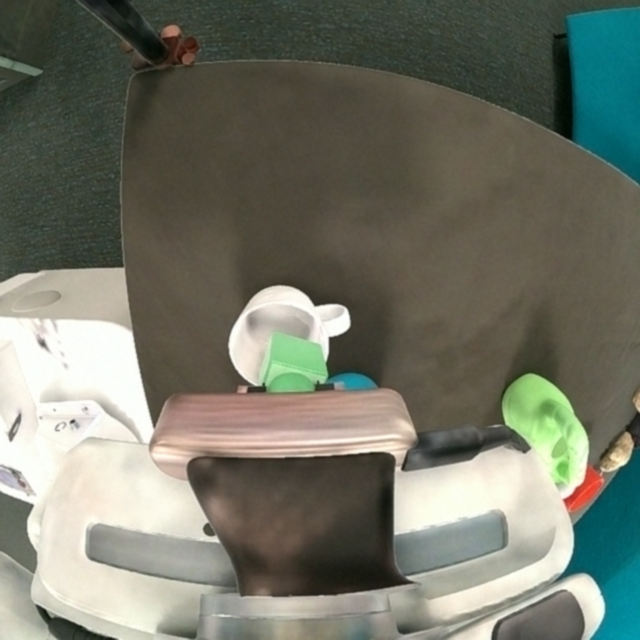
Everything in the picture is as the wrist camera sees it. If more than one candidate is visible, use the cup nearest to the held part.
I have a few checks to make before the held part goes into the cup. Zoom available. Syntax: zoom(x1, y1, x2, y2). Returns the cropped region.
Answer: zoom(150, 260, 360, 470)
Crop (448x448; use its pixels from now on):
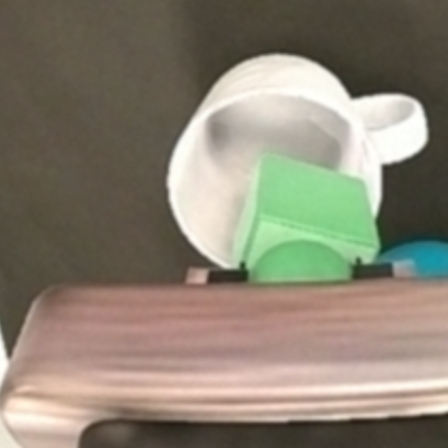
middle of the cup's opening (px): (276,190)
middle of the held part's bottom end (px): (298,210)
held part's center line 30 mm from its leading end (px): (300,270)
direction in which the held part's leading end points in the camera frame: [-0.10, -0.40, 0.91]
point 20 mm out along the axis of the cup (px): (274,226)
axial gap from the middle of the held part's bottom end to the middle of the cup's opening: 0.1 cm
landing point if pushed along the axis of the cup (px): (298,209)
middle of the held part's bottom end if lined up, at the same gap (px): (275,192)
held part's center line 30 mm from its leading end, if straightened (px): (300,269)

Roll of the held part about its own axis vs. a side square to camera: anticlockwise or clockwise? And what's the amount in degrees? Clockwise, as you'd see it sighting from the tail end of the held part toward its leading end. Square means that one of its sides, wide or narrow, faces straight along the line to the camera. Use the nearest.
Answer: clockwise, 19 degrees

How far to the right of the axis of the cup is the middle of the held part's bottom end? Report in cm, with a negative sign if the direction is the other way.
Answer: 0.7

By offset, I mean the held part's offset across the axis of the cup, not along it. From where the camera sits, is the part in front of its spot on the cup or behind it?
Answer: behind

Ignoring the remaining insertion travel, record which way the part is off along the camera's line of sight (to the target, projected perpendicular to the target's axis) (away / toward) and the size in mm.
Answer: Away, 6 mm

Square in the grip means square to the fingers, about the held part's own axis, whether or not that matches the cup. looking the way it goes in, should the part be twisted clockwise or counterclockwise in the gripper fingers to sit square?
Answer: counterclockwise

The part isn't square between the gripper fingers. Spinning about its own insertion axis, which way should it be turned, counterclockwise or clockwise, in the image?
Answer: counterclockwise
